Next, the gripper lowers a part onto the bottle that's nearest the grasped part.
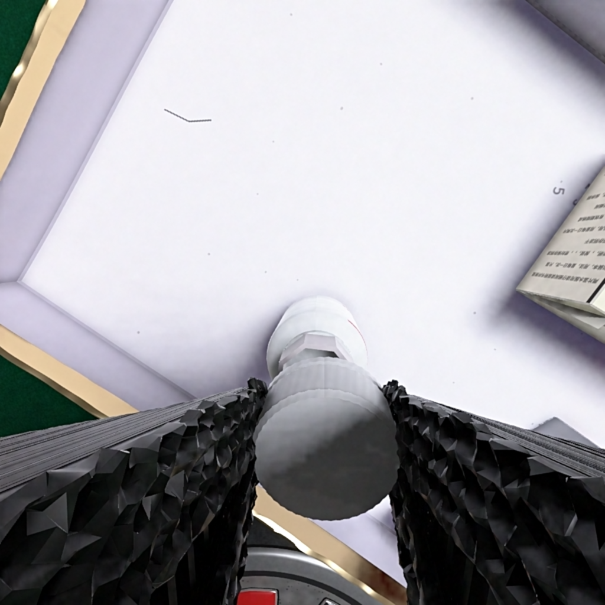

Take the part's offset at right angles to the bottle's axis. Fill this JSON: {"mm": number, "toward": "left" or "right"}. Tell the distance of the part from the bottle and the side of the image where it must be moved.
{"mm": 2, "toward": "left"}
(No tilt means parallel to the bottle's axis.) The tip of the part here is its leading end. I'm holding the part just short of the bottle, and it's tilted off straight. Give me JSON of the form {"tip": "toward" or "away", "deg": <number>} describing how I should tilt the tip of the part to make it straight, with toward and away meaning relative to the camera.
{"tip": "away", "deg": 4.7}
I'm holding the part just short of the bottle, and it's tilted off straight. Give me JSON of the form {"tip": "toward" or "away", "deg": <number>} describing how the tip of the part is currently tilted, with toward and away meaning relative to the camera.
{"tip": "toward", "deg": 4.7}
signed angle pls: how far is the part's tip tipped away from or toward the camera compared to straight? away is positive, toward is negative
-4.7°
